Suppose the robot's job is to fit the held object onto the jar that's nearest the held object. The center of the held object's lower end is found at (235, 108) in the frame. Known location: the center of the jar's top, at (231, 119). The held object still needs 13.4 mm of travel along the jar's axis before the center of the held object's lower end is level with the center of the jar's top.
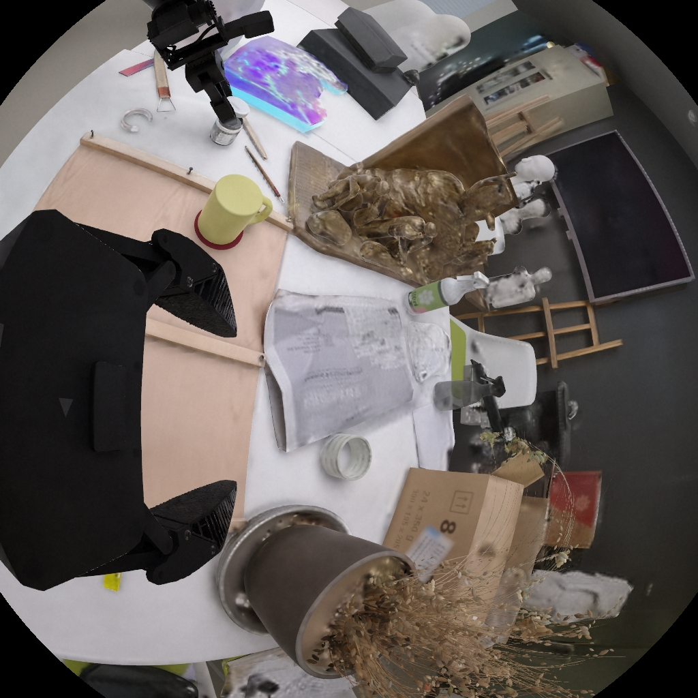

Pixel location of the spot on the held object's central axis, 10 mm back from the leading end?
(237, 105)
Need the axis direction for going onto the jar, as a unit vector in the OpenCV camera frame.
[-0.66, 0.16, 0.73]
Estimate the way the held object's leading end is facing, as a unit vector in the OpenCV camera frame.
[-0.75, 0.20, 0.63]
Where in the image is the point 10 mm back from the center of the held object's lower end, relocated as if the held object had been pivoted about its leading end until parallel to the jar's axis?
(237, 105)
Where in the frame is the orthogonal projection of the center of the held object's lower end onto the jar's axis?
(234, 114)
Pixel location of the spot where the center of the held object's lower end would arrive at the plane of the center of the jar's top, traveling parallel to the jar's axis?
(232, 113)
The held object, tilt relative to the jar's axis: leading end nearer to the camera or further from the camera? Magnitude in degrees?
4 degrees nearer
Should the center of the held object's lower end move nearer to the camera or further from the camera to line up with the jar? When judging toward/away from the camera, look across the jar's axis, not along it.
nearer
